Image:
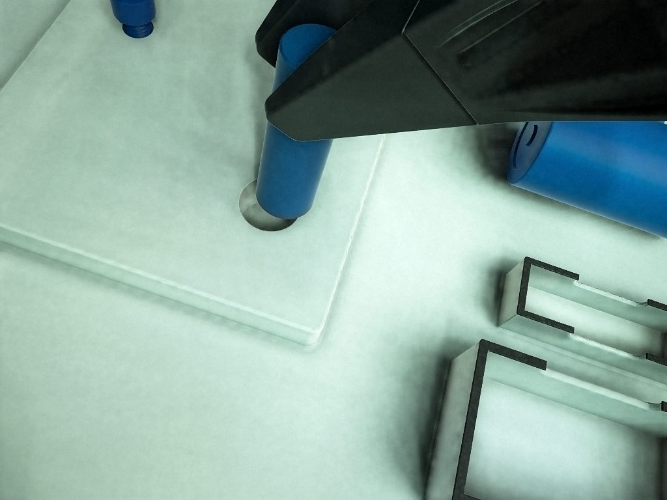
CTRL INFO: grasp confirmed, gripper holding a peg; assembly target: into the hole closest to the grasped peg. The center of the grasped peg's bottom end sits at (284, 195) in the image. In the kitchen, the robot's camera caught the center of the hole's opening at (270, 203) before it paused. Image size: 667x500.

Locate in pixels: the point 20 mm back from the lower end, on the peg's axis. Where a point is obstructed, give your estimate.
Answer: (296, 147)

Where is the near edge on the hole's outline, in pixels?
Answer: (266, 230)

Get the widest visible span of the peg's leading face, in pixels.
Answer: 59 px

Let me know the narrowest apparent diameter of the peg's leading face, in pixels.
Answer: 47 px

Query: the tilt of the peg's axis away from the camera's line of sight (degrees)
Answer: 36°

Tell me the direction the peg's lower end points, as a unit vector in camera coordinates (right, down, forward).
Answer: [-0.21, 0.50, 0.84]

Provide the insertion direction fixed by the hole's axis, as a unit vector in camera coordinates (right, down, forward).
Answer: [-0.16, 0.42, 0.89]

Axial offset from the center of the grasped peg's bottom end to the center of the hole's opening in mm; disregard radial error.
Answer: 4 mm

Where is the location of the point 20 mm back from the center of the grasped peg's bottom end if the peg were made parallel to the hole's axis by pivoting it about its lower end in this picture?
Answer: (292, 152)

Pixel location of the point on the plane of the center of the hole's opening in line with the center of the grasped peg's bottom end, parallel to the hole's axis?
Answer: (283, 203)

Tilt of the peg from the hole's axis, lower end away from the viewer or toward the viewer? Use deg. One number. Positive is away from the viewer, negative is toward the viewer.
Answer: -5

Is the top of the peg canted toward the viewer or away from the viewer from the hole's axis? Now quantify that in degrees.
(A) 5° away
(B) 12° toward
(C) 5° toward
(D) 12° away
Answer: A

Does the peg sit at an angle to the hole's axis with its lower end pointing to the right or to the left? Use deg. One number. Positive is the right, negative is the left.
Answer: -2

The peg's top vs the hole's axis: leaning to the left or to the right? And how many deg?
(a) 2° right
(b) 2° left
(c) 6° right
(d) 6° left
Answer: a
